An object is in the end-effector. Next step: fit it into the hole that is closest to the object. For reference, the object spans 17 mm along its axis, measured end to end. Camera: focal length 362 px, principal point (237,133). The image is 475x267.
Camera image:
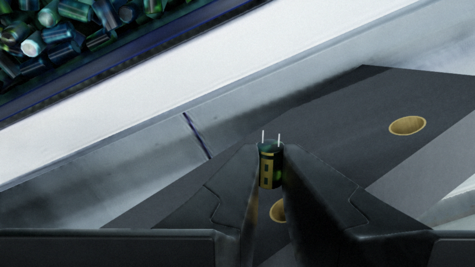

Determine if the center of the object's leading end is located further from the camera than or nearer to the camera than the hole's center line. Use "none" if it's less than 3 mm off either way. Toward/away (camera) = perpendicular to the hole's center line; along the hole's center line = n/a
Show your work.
Leading end at (268,182), hole at (287,208)
Gap along the axis ≈ 15.7 mm
Pushed straight in, it lands at (287,219)
Its miss has a component of 10.1 px nearer to the camera
Scale that way ≈ 1.91 px/mm
Offset = 10.1 / 1.91 = 5.3 mm
Final answer: Nearer
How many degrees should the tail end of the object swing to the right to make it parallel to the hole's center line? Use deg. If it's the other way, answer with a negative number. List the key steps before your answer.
Leading end at (268,182)
10 mm back along its center line: (270,154)
If it were straight, that would be at (256,156)
The difference has a component of 13.4 px to the right
At about 3.38 px/mm, that's 13.4 / 3.38 = 4.0 mm
Its tail end leans asin(4.0 / 10) = 24° that way, so its leading end points to the left
Final answer: -24
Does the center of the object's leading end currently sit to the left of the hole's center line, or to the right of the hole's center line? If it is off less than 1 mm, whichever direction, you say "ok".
Left
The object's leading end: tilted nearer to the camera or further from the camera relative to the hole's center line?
Further
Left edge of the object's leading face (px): (255,184)
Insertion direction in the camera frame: [0.41, 0.82, 0.39]
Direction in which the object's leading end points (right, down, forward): [0.00, 0.89, 0.45]
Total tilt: 24°
